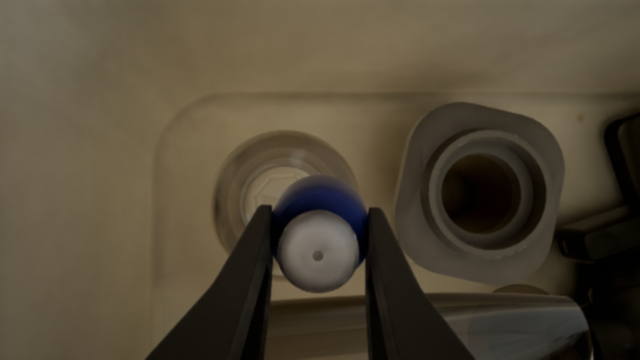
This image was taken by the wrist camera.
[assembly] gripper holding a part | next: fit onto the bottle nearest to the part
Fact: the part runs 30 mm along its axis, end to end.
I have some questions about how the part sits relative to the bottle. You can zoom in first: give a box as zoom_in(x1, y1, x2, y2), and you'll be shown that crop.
zoom_in(210, 120, 440, 350)
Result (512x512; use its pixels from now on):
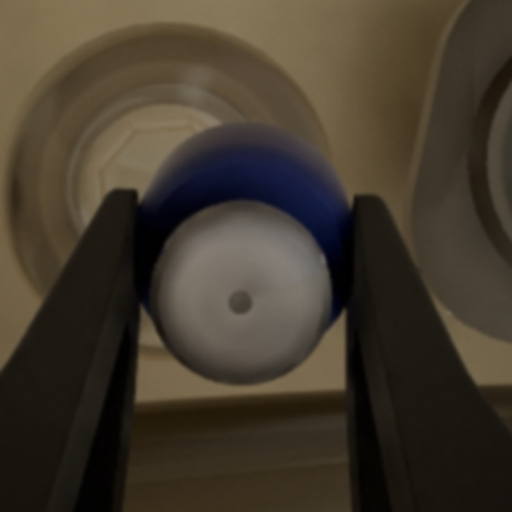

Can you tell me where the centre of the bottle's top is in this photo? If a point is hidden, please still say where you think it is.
(167, 193)

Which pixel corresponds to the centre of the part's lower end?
(245, 225)

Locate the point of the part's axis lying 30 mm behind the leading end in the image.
(240, 302)

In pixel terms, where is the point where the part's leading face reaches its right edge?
(351, 227)

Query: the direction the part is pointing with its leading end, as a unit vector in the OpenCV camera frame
[0.02, -0.18, 0.98]

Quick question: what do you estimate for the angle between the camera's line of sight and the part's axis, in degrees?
15°

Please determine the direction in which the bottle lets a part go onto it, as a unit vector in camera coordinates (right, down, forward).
[-0.06, 0.04, 1.00]

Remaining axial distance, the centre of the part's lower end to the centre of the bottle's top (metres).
Unclear when looking along the axis: probably 0.0000 to 0.0140 m. A side view would help.

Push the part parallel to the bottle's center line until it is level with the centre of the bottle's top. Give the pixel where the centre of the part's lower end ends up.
(244, 224)

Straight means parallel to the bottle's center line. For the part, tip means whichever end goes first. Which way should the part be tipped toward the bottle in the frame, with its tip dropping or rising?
dropping

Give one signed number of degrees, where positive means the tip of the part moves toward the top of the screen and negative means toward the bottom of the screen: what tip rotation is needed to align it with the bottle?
-13

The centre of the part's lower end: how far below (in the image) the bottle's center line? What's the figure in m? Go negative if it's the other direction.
+0.0040

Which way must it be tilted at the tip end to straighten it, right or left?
left

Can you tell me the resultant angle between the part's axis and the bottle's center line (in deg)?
13°
